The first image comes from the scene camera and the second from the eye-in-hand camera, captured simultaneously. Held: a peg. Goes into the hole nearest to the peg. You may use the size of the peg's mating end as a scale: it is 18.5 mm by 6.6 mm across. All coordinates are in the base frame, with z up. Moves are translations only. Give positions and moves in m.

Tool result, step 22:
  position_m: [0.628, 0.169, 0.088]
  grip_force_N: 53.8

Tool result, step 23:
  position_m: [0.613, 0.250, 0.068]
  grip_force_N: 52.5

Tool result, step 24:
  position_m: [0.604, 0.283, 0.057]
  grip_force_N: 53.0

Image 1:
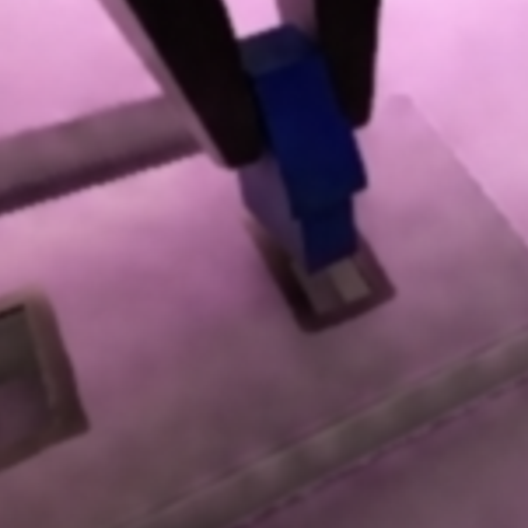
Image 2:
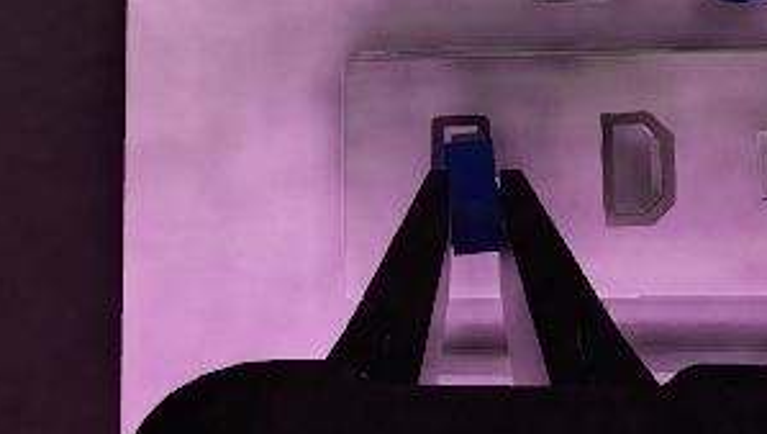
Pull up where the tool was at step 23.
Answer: [0.613, 0.250, 0.068]
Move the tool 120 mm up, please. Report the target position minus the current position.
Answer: [0.000, 0.000, 0.120]
